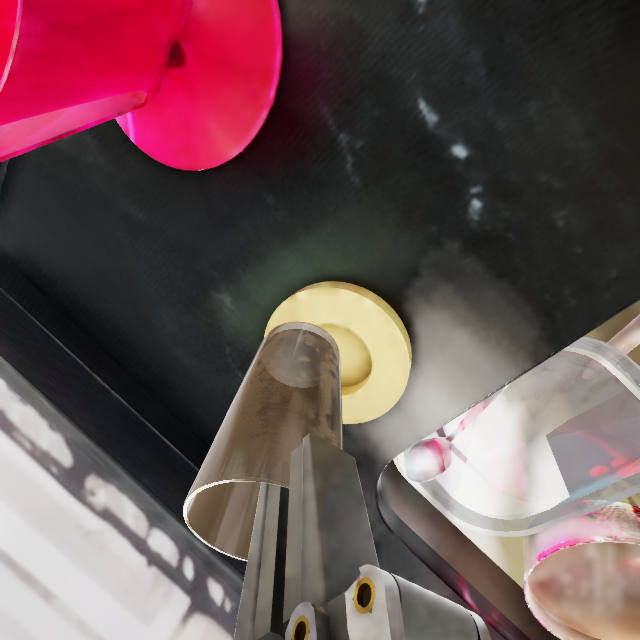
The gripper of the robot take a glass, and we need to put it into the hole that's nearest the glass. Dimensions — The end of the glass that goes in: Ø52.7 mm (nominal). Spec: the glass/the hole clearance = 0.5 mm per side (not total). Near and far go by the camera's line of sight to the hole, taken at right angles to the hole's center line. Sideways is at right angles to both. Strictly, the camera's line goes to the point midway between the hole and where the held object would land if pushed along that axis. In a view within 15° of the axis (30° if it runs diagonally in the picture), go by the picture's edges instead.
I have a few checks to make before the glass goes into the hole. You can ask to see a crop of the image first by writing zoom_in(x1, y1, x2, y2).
zoom_in(130, 260, 440, 570)
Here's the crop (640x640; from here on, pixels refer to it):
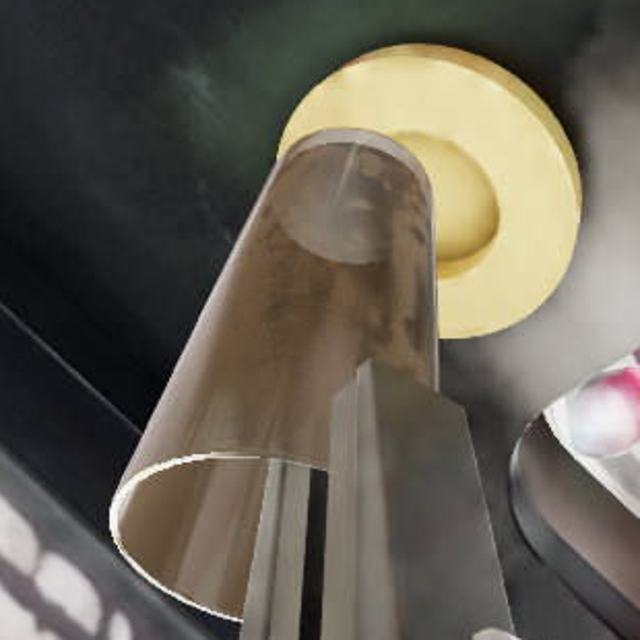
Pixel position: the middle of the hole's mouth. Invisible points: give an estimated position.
(416, 207)
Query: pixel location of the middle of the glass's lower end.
(352, 192)
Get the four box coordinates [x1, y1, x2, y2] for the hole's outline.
[338, 129, 499, 280]
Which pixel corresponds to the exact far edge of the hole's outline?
(375, 261)
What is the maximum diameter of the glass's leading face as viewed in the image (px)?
161 px
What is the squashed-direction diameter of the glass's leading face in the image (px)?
125 px
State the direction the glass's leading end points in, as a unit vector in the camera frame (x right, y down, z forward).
[0.09, -0.55, 0.83]
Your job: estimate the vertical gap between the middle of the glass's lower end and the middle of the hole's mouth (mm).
8.6 mm
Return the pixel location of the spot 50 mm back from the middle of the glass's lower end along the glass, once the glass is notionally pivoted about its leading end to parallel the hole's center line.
(282, 277)
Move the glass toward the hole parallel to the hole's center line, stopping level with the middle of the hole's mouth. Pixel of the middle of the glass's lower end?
(361, 180)
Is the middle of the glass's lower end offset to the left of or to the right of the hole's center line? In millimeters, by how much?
left, 19.5 mm
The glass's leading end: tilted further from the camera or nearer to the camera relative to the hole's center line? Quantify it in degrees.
nearer, 3°
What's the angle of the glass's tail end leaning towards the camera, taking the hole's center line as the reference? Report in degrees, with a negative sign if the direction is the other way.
-3
